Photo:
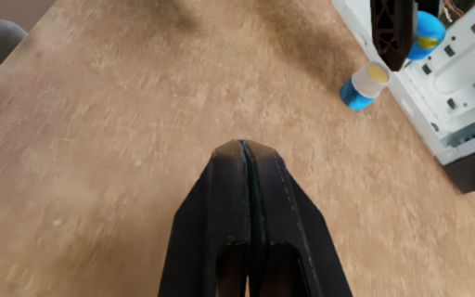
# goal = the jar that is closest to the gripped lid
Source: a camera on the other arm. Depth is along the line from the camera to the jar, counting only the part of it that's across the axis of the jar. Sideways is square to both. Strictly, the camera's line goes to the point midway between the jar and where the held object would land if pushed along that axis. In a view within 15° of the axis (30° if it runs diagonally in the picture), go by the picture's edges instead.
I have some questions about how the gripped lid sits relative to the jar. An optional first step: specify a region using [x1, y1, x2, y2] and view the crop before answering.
[350, 20, 460, 130]
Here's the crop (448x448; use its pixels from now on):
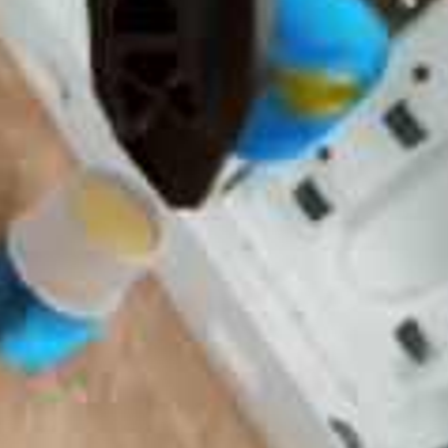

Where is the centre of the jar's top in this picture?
(116, 214)

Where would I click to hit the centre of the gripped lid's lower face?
(240, 98)

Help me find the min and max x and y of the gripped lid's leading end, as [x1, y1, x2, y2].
[159, 35, 320, 165]

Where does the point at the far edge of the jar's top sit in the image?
(143, 188)

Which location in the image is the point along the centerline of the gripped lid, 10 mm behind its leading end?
(276, 59)

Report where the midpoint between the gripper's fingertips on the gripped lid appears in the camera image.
(229, 164)

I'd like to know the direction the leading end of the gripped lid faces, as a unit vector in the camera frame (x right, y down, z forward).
[-0.13, 0.41, 0.90]

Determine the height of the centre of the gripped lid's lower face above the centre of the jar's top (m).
0.034

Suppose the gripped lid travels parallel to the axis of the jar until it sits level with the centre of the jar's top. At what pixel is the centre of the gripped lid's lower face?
(117, 213)

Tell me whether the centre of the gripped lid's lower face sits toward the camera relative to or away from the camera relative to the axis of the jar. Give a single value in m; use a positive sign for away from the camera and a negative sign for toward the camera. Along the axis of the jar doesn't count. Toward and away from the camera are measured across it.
0.001

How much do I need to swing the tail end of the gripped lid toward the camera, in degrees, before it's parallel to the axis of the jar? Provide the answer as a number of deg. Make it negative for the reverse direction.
-6.7
